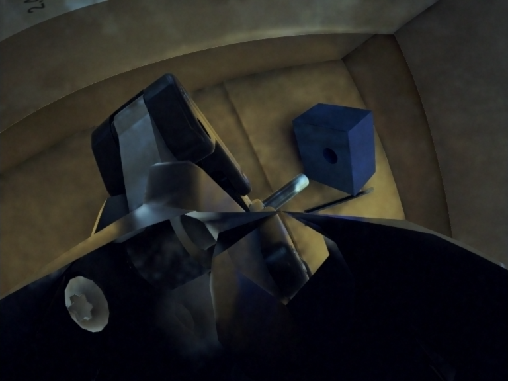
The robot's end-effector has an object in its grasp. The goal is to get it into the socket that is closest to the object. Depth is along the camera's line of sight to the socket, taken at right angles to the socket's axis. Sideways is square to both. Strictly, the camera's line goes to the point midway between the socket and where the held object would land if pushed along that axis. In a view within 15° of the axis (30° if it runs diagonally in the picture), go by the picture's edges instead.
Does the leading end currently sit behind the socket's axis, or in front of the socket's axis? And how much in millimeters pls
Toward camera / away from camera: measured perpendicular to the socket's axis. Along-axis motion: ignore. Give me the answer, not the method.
2.0 mm behind
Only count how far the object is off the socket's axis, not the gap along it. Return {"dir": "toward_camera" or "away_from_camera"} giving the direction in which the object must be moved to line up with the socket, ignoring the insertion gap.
{"dir": "toward_camera"}
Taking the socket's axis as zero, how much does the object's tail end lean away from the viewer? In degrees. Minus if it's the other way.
-4
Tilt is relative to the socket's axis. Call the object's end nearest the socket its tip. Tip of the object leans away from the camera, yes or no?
Yes
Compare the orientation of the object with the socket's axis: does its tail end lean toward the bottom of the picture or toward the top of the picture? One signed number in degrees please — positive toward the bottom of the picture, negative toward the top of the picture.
-3
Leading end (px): [303, 179]
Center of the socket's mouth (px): [330, 156]
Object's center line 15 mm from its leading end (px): [289, 190]
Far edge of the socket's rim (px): [325, 159]
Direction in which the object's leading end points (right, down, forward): [0.75, -0.52, 0.42]
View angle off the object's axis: 55°
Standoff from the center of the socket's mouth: 30.5 mm
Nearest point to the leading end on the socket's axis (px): [304, 178]
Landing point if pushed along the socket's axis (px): [328, 157]
